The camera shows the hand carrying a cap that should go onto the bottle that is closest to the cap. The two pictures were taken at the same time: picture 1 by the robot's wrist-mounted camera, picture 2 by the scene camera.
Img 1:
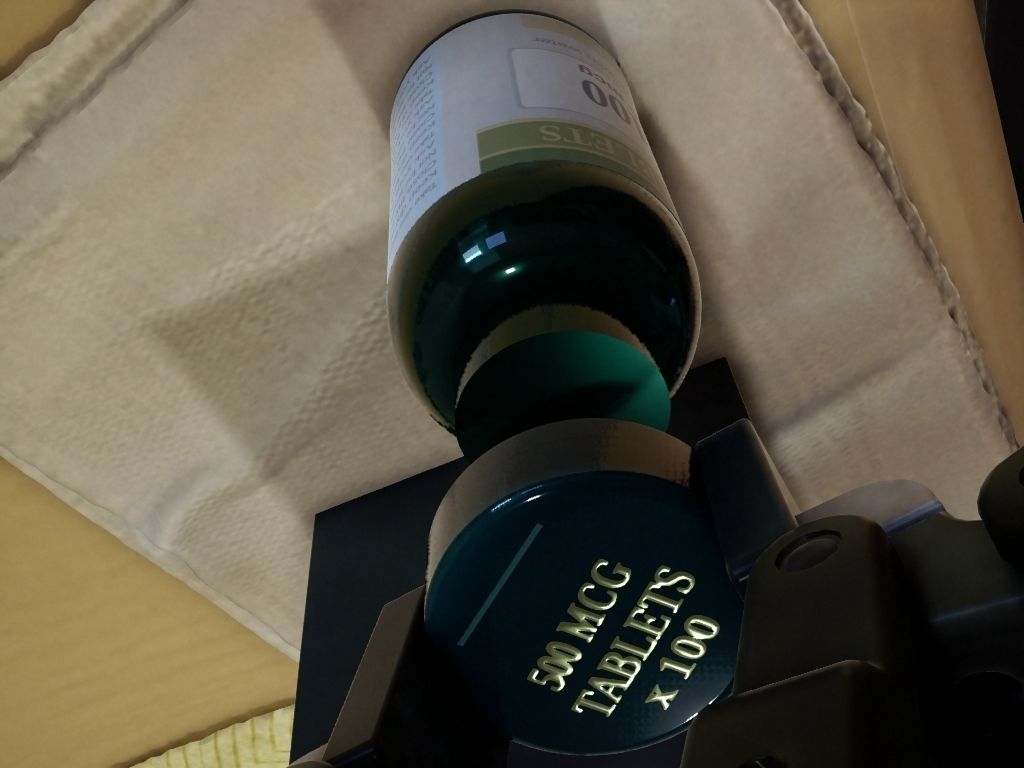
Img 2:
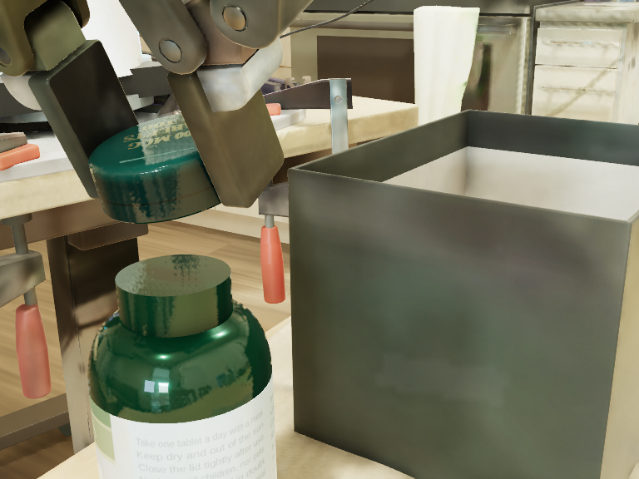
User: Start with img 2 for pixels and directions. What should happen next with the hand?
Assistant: Tilt the cap's tail end 12 deg right and 6 deg farther from the camera, pivoting on its leading end. Shift the cap 3.2 mm left and 1.6 mm closer to the camera. Then guide it straight on.
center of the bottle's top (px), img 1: [563, 420]
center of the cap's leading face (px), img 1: [585, 558]
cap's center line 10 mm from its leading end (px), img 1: [594, 606]
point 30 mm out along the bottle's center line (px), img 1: [590, 581]
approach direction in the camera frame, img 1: [-0.07, -0.61, 0.79]
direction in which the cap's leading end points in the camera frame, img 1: [-0.03, -0.41, 0.91]
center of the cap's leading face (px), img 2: [179, 188]
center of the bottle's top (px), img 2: [173, 273]
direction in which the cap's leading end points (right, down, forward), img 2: [0.19, 0.87, 0.46]
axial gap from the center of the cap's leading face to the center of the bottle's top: 23.0 mm
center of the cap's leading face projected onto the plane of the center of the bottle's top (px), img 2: [185, 270]
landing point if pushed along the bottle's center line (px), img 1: [565, 439]
